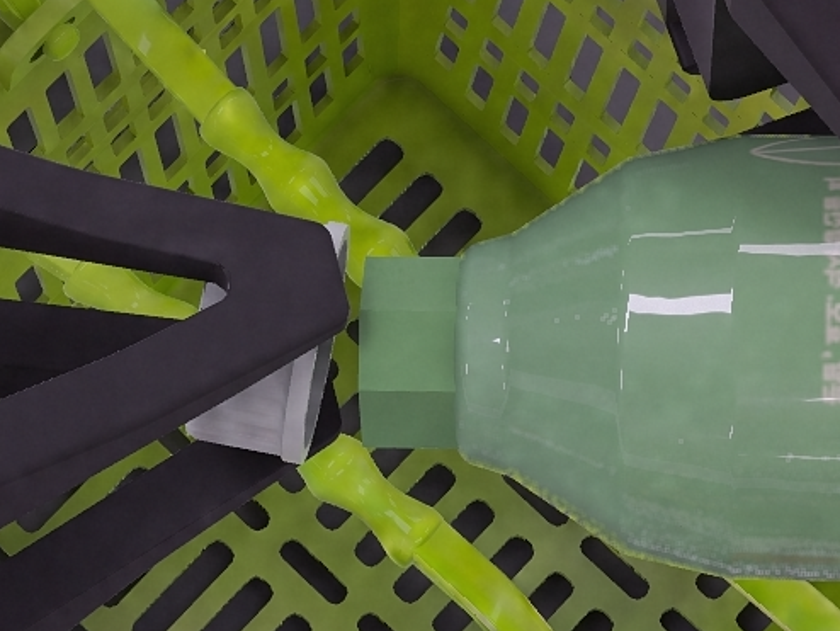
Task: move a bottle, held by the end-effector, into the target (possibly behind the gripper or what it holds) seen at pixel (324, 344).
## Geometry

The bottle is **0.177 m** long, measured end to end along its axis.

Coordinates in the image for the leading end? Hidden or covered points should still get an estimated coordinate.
(367, 352)

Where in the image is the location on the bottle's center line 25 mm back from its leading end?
(557, 355)

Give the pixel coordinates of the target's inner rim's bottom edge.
(303, 450)

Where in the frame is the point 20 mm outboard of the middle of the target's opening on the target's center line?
(473, 373)

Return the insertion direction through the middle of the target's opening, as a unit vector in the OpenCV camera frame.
[-0.98, -0.19, 0.05]

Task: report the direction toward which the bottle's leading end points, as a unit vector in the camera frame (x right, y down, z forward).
[-0.99, -0.01, 0.10]

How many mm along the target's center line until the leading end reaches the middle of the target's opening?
5.8 mm

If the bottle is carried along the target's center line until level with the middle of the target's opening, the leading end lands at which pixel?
(323, 344)

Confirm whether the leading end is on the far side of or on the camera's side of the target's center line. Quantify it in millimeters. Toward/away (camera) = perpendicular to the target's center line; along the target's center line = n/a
Hard to tell from this view: somewhere between 16.0 mm to the camera's side and 2.0 mm to the far side. A closer look or another angle would help.

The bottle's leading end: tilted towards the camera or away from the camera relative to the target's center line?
away

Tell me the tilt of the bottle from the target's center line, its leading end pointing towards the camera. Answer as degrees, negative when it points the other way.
-3

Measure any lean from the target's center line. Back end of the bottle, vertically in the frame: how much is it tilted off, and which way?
10°, up

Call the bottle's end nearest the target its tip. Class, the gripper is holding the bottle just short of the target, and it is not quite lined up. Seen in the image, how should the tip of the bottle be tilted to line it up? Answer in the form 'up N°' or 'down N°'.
up 10°
